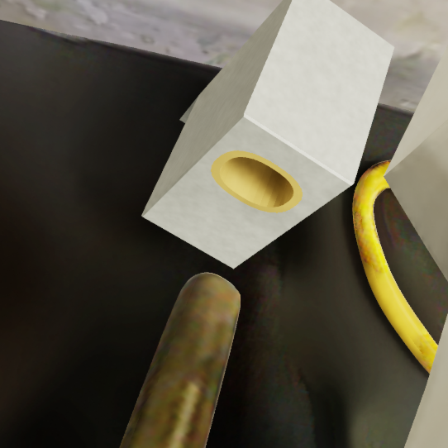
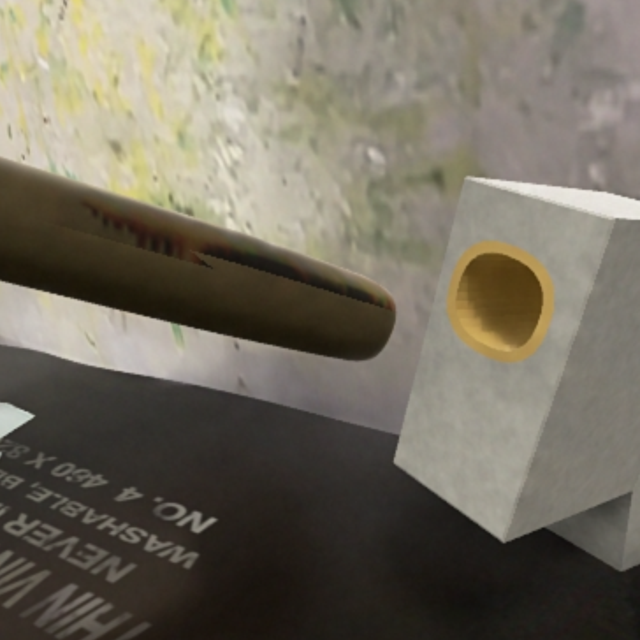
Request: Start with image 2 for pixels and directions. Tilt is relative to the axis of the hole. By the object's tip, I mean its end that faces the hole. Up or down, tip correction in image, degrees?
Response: Up 14°

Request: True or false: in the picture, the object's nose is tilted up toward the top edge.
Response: False

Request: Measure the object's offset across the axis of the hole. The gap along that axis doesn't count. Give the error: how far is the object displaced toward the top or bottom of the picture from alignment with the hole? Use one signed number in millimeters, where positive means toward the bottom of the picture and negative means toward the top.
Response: +1.8 mm

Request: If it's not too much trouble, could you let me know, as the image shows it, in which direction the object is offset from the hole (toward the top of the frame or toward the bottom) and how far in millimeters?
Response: Toward the bottom of the frame, 1.8 mm

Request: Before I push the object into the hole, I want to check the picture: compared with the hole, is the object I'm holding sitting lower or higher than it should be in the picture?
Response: lower

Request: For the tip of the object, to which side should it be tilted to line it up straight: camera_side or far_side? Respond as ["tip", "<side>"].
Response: ["tip", "camera_side"]

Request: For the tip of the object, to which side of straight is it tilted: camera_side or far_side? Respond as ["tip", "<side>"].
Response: ["tip", "far_side"]

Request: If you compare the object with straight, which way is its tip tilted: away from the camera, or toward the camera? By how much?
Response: Away from the camera, 4 degrees
